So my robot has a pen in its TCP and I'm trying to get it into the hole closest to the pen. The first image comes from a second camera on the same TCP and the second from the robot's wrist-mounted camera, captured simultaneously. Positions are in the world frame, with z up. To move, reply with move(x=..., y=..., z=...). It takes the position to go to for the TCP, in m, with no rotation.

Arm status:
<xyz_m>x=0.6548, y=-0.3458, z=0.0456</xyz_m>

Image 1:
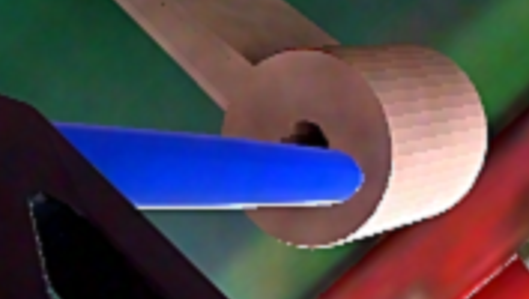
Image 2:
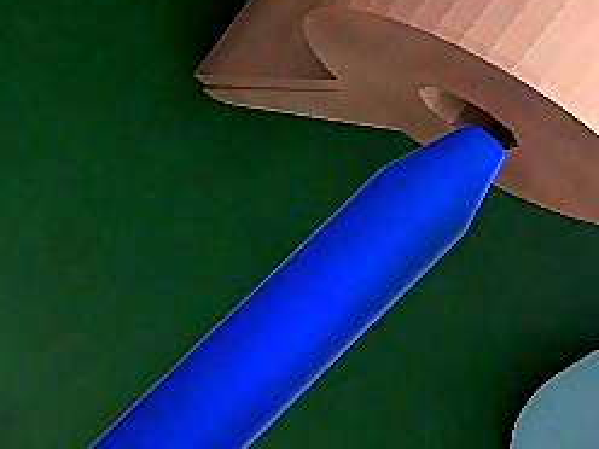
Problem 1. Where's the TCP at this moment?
x=0.6548, y=-0.3458, z=0.0456
